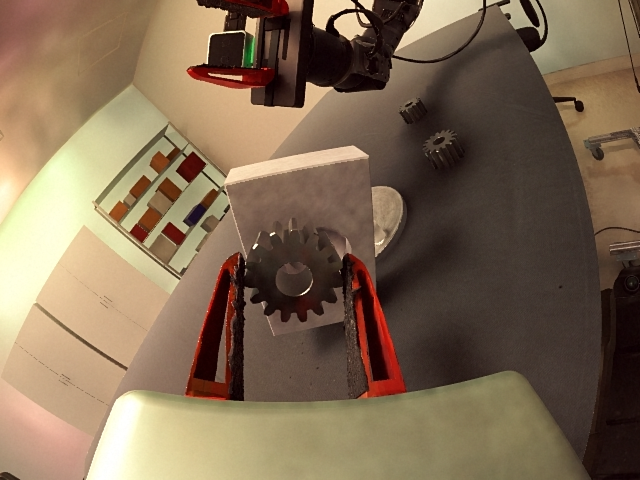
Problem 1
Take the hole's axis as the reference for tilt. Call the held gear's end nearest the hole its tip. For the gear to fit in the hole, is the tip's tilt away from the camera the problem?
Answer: Yes

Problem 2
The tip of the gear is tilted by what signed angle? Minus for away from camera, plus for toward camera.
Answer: -15°

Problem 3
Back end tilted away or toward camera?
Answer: toward

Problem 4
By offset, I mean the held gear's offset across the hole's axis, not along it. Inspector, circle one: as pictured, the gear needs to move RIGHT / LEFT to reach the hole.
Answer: Right

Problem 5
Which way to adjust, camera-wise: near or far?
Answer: Far.
